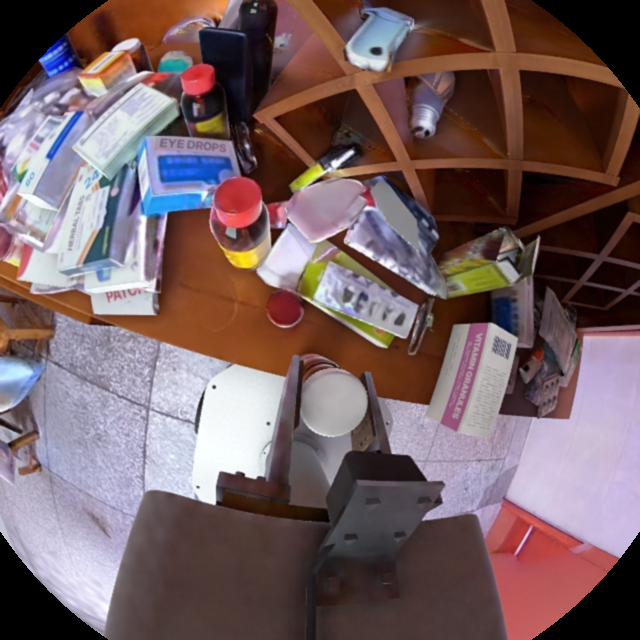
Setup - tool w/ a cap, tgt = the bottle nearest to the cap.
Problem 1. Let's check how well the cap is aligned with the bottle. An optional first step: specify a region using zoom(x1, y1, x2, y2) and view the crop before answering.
zoom(270, 340, 390, 460)
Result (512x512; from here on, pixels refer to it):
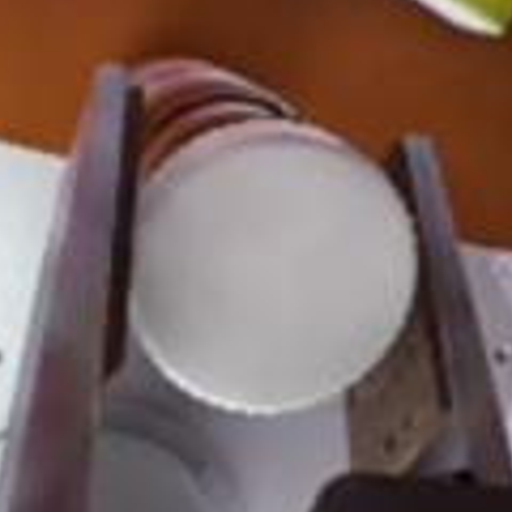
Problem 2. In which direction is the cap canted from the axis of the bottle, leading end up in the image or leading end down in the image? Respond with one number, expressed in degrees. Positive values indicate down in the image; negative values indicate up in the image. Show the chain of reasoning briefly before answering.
Leading end at (260, 256)
10 mm back along its center line: (277, 279)
If it were straight, that would be at (279, 276)
The difference has a component of 2.6 px down in the image
At about 7.73 px/mm, that's 2.6 / 7.73 = 0.3 mm
Its tail end leans asin(0.3 / 10) = 2° that way, so its leading end points up in the image
=> -2
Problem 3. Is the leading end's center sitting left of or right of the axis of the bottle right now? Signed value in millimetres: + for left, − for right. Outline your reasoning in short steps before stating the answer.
Leading end at (260, 256), bottle at (238, 207)
Gap along the axis ≈ 30.5 mm
Pushed straight on, it lands at (215, 208)
Its miss has a component of 23.3 px left
Scale that way ≈ 6.24 px/mm
Offset = 23.3 / 6.24 = 3.7 mm
=> 3.7
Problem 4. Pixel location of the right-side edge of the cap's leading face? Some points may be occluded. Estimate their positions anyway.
(394, 247)
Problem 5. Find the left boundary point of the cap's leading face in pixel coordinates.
(119, 261)
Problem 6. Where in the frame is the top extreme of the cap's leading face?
(262, 119)
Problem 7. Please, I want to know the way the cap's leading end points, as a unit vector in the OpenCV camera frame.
[-0.17, 0.01, 0.99]
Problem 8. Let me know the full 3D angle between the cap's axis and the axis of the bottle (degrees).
2°
